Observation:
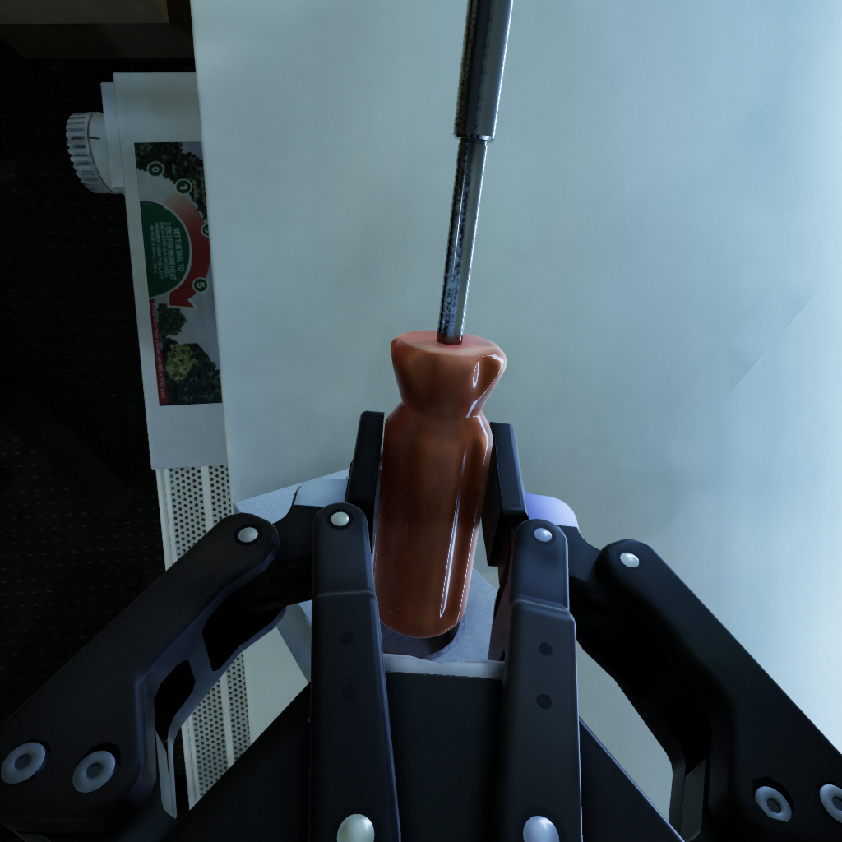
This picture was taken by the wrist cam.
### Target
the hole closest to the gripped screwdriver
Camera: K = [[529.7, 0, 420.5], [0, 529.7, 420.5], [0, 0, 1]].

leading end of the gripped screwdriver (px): [416, 608]
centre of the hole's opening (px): [410, 613]
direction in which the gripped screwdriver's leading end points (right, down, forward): [-0.10, 0.92, 0.38]
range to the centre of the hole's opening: 18.1 cm
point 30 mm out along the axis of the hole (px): [420, 542]
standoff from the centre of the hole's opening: 2.7 mm
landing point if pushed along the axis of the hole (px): [415, 614]
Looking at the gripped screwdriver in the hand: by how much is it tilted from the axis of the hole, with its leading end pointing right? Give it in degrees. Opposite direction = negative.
+1.5
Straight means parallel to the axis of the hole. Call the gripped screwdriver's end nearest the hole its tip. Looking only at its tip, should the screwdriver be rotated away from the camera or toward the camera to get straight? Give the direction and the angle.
Away from the camera, 6.4°
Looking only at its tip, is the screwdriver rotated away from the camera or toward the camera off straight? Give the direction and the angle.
Toward the camera, 6.4°
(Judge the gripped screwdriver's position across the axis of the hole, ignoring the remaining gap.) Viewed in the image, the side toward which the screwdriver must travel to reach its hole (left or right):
Left
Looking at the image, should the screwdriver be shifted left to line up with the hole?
Yes
